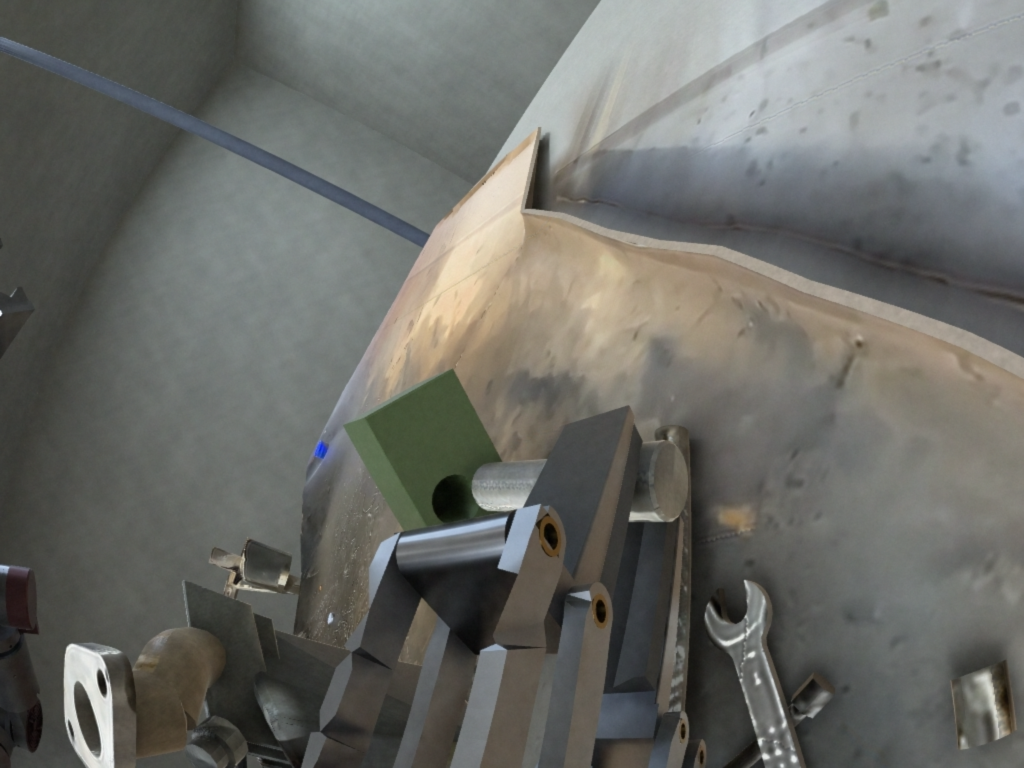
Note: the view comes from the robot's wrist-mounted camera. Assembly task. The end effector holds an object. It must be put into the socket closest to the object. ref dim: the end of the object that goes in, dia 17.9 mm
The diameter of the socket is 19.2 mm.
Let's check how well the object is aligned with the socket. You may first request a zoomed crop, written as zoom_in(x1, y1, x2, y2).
zoom_in(390, 400, 570, 580)
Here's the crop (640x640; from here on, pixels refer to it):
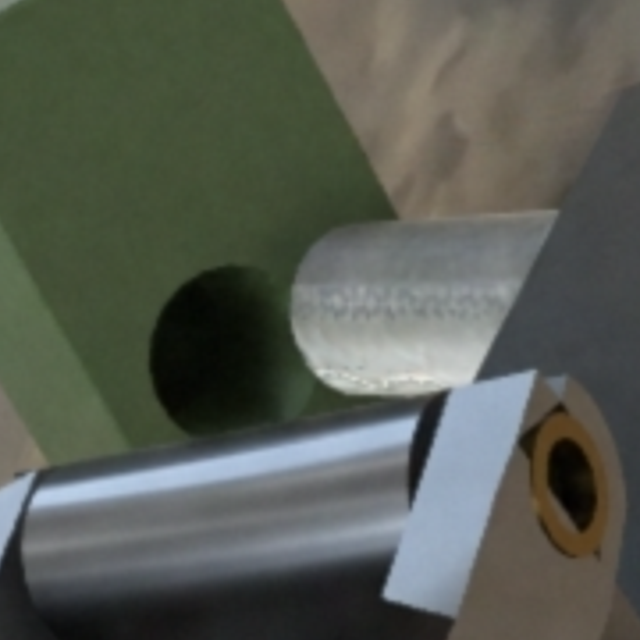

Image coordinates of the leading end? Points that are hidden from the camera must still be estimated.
(352, 309)

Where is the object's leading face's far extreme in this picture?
(413, 320)

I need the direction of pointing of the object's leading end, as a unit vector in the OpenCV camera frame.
[-0.71, 0.15, 0.69]

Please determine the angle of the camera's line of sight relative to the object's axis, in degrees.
42°

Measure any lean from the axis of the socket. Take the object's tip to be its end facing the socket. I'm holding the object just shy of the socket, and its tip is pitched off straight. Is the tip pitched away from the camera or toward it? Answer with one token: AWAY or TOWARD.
TOWARD

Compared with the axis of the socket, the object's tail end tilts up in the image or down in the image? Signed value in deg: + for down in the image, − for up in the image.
-5

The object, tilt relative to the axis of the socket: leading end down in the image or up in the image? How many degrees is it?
Down, 5°

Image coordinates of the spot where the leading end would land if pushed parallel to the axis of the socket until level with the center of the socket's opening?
(336, 307)

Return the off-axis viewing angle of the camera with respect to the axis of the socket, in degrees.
23°

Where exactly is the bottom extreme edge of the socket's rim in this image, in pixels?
(223, 449)

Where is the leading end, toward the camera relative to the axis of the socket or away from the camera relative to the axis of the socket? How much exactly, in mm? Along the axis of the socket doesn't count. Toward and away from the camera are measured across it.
Away, 10.8 mm

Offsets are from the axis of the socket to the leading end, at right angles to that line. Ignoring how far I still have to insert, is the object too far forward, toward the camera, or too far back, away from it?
It's too far back.

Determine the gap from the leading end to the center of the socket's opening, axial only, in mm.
3.7 mm
